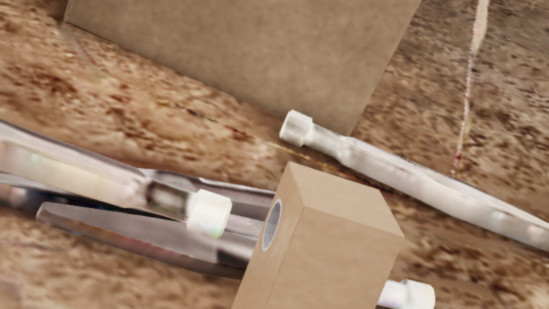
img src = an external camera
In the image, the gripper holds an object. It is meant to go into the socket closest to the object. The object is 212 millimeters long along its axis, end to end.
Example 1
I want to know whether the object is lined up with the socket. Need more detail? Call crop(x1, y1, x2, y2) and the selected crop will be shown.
crop(70, 49, 330, 309)
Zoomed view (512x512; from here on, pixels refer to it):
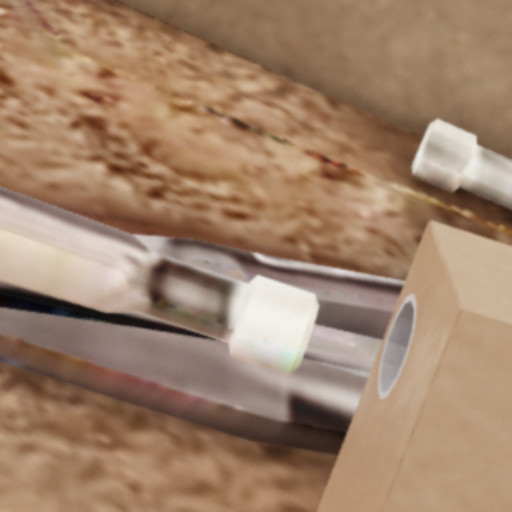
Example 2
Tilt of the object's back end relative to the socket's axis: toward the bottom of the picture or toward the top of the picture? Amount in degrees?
up, 1 deg
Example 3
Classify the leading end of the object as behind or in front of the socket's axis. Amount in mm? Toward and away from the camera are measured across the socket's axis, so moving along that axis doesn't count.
behind, 5.2 mm
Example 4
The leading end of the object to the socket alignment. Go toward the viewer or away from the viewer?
toward
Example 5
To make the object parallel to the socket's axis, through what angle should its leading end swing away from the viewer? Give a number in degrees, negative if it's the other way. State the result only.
8
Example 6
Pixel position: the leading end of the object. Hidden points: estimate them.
[308, 336]
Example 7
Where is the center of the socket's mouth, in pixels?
[396, 346]
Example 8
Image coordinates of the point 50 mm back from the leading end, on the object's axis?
[106, 269]
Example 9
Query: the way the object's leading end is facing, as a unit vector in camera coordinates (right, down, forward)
[0.95, 0.32, 0.07]
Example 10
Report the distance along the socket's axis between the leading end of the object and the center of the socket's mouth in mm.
20.0 mm
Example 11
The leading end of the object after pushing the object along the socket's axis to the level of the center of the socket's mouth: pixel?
[387, 361]
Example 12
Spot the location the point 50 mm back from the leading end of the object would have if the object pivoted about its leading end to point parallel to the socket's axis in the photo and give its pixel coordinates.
[105, 275]
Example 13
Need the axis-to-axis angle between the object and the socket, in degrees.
8 deg
